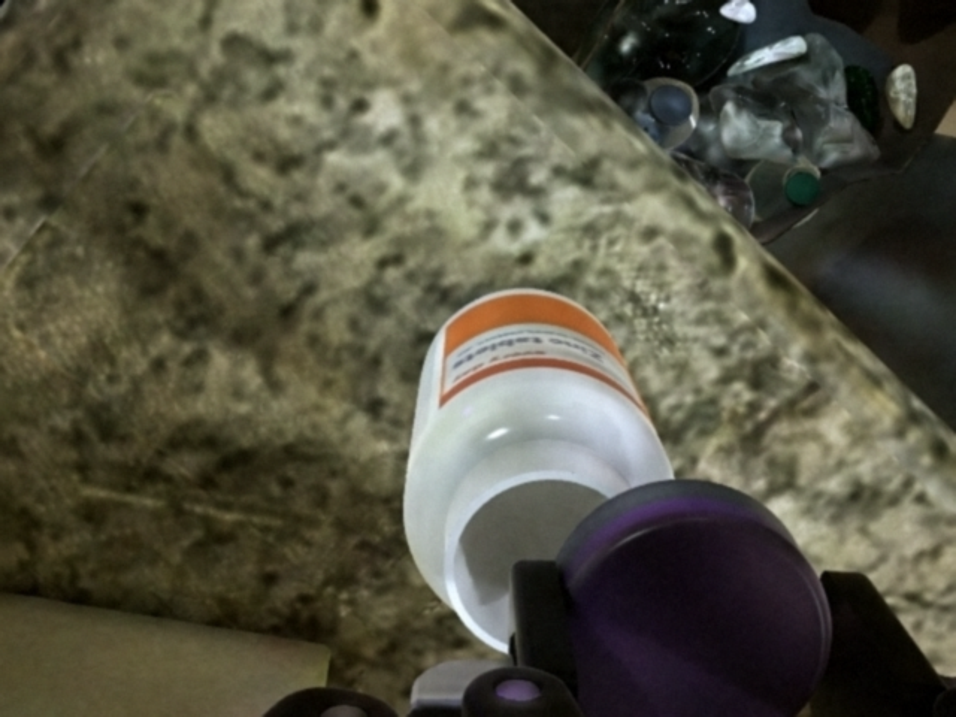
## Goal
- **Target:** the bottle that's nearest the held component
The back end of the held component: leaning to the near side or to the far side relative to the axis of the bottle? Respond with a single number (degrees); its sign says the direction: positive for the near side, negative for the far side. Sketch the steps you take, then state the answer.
If it were straight, the held component would be seen about 30° from end-on
It's seen about 29° from end-on
Its back end leans 30 - 29 = 1° to the near side, so its leading end points to the far side
So: +1
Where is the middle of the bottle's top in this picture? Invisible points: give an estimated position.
[548, 568]
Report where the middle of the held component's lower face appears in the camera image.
[676, 600]
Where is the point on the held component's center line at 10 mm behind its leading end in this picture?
[688, 633]
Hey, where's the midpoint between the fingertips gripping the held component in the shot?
[679, 623]
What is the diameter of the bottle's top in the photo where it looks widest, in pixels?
210
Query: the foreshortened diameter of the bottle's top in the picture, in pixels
189
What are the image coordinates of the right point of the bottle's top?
[651, 543]
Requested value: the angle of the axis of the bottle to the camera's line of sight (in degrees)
27
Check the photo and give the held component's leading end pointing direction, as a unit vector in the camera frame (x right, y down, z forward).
[0.00, -0.26, 0.97]
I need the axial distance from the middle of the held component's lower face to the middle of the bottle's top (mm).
13.7
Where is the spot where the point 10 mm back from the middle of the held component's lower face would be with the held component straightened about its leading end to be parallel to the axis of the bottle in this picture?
[688, 634]
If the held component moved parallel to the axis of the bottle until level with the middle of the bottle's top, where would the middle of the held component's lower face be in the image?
[661, 560]
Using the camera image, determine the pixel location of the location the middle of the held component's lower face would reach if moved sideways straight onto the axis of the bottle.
[554, 609]
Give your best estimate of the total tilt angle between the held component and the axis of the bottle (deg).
1
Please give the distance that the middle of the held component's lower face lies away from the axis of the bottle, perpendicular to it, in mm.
18.4
